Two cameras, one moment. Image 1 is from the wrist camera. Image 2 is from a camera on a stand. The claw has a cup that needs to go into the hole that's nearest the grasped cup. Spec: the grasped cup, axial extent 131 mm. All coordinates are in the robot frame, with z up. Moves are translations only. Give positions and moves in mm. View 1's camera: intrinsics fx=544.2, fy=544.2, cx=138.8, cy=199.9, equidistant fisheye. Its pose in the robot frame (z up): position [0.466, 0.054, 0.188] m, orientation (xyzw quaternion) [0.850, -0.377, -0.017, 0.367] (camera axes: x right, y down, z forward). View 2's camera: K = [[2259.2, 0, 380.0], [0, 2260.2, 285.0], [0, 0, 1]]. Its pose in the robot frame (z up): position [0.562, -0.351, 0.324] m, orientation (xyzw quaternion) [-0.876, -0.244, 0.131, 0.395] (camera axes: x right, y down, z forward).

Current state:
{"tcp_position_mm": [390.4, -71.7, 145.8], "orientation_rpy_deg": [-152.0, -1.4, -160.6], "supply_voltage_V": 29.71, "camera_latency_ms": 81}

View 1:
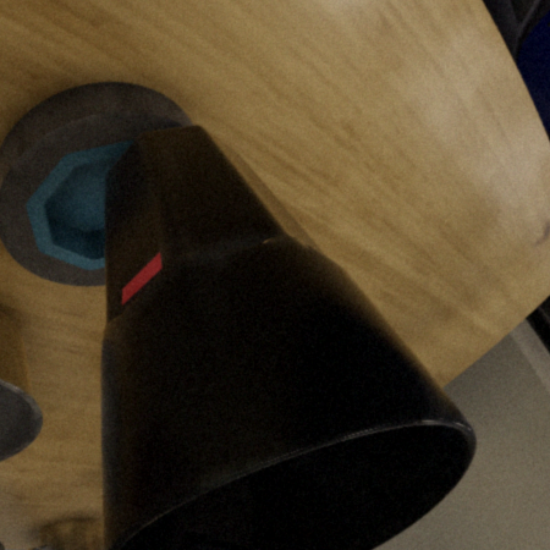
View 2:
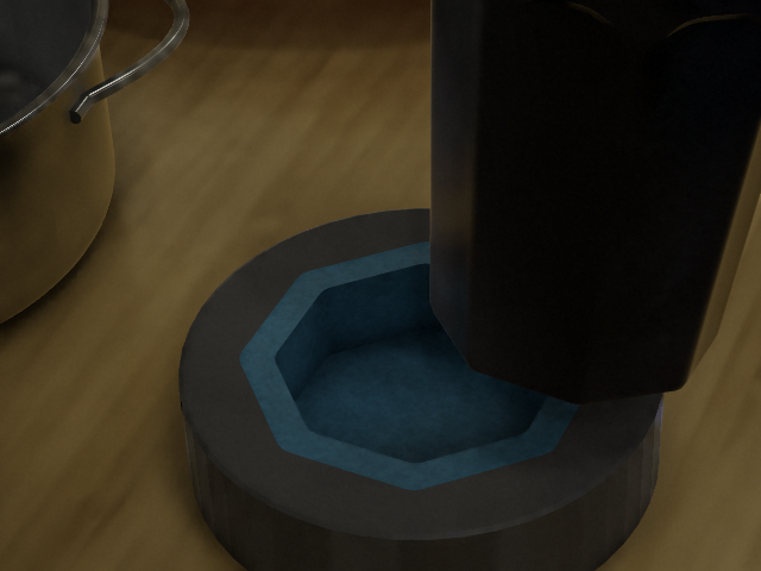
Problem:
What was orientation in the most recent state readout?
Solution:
[-152.0, -1.4, -160.6]
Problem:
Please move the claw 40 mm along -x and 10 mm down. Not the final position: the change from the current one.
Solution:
[-40.0, 0.0, -10.0]
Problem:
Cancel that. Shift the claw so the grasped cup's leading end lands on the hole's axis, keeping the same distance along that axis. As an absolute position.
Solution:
[359.2, -75.6, 145.8]
